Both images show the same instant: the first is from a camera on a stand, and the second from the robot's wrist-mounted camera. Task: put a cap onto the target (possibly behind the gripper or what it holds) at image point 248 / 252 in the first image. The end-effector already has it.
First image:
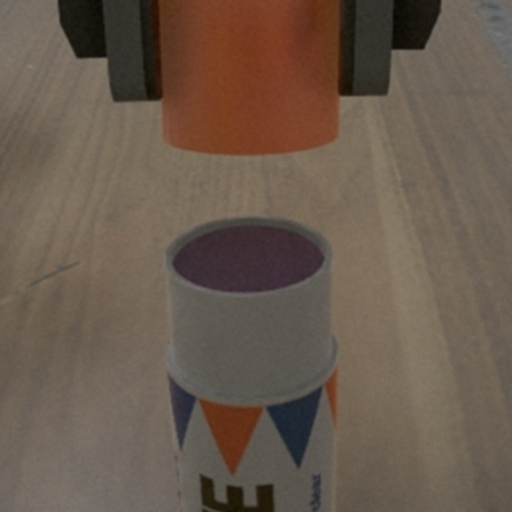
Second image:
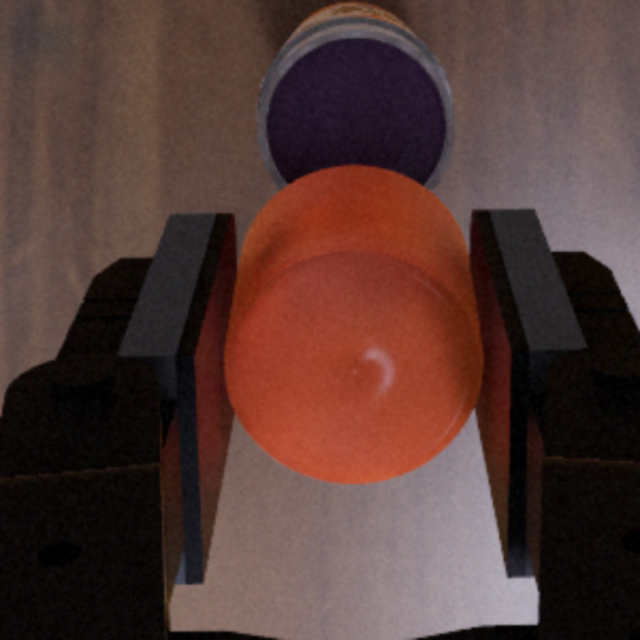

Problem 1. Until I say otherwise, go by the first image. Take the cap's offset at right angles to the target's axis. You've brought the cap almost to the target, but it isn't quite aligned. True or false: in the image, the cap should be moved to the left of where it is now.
True
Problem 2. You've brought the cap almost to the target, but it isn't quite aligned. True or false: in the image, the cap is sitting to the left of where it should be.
False
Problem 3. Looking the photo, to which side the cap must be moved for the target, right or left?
Left
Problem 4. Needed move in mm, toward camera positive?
15.8 mm
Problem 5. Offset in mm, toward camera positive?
-15.8 mm
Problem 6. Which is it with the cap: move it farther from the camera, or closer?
Move it closer to the camera, 15.8 mm.
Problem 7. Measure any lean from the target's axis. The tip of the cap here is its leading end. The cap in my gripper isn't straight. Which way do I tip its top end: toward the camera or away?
Toward the camera.
